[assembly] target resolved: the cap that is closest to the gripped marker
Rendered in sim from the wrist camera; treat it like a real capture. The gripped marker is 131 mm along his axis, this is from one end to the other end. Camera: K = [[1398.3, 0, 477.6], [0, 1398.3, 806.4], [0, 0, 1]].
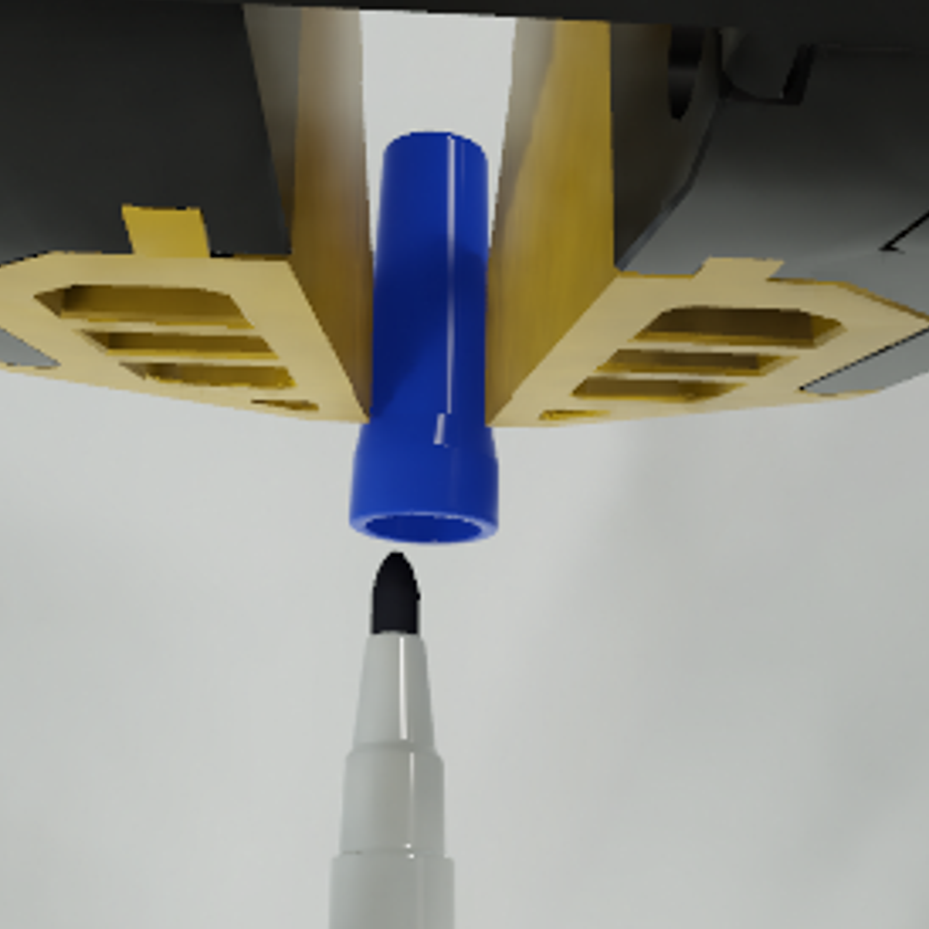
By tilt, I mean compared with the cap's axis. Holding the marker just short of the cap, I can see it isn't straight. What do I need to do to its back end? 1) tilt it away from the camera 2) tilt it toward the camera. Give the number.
1
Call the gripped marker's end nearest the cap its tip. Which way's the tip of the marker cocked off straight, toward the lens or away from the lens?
Away
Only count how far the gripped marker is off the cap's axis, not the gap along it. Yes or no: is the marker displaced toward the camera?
No
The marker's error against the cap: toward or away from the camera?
Away
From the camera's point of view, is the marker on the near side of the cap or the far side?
The far side.
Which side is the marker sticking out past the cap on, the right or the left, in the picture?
left
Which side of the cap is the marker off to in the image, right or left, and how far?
Left, 2.5 mm
